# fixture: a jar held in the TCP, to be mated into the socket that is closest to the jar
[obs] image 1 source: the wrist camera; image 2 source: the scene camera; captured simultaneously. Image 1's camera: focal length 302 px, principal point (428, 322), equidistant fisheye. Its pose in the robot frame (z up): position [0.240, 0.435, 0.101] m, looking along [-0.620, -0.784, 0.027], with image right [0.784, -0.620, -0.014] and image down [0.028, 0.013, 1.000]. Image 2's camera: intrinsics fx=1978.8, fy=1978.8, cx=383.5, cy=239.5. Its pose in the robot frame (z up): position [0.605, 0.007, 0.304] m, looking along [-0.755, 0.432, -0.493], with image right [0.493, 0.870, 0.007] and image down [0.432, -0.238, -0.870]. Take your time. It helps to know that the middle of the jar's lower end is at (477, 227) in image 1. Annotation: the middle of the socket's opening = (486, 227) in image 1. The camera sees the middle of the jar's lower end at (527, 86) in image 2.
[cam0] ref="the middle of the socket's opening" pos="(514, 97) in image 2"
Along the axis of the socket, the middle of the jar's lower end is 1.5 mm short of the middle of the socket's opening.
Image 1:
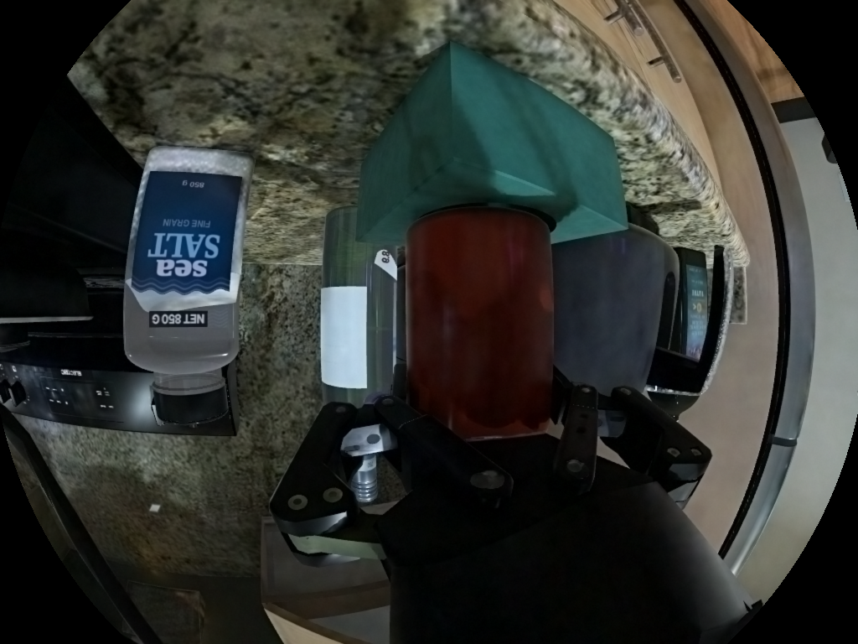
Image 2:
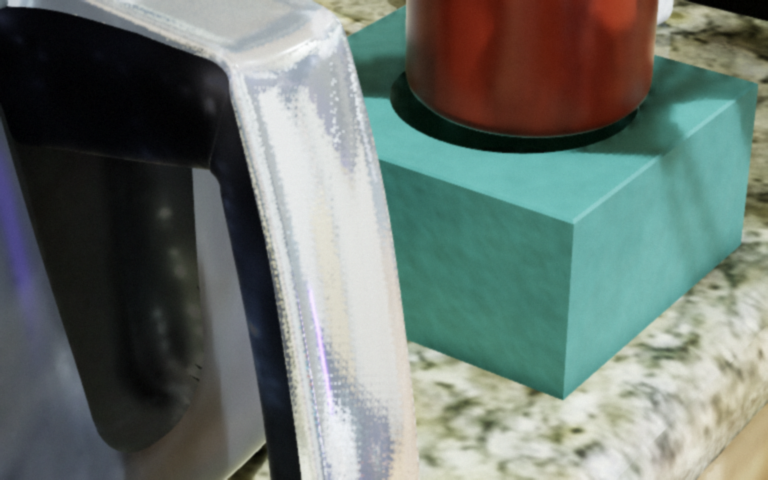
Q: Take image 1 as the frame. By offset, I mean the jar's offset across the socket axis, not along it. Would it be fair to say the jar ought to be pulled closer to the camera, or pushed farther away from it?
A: pushed
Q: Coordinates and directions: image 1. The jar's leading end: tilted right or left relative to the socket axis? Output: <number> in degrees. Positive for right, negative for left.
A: -2
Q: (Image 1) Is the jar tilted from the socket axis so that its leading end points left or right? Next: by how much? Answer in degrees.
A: 2° left
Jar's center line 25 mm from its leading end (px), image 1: (479, 276)
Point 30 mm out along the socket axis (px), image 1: (486, 284)
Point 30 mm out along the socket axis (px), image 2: (518, 1)
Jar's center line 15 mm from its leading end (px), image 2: (529, 39)
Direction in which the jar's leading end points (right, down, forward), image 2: [-0.01, 0.86, 0.52]
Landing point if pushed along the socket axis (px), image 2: (527, 90)
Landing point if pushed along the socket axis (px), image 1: (477, 225)
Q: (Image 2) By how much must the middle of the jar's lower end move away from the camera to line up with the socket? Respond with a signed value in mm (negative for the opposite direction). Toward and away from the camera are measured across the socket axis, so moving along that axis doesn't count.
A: -4.8
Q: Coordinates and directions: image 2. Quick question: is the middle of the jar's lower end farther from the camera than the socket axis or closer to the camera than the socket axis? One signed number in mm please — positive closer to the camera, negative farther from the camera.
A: -4.8
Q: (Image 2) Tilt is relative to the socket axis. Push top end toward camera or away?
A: away
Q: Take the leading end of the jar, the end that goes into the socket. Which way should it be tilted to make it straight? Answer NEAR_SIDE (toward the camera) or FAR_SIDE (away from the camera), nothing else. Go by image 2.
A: NEAR_SIDE
